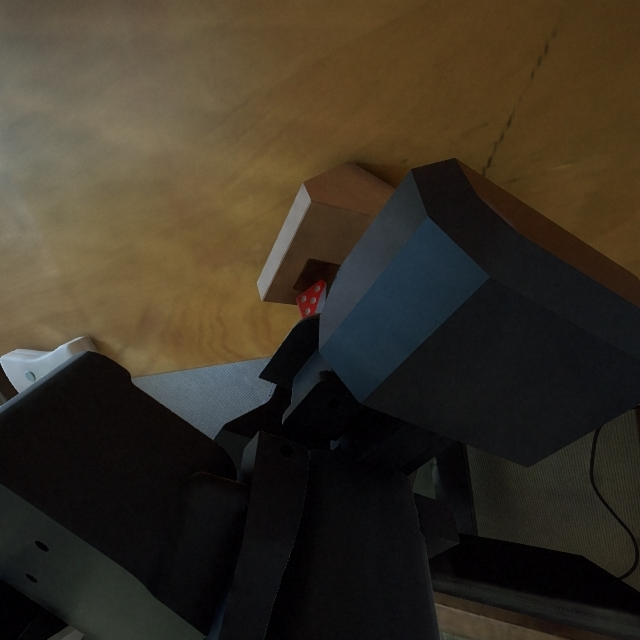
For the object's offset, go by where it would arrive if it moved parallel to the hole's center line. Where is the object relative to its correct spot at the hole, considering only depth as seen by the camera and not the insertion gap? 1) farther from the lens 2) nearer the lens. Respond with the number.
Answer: 1
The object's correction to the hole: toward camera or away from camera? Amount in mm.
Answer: Toward camera, 9.3 mm.
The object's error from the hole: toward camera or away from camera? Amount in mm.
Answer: Away from camera, 9.3 mm.
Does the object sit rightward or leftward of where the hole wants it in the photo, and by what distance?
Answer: Leftward, 3.0 mm
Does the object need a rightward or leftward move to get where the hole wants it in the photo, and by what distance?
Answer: Rightward, 3.0 mm
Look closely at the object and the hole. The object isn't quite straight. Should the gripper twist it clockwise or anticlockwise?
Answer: anticlockwise
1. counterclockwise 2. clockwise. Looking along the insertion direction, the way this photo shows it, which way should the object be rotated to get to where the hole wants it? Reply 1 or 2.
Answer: 1
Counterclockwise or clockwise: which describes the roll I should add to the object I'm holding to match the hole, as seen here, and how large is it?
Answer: Counterclockwise, 26.4°.
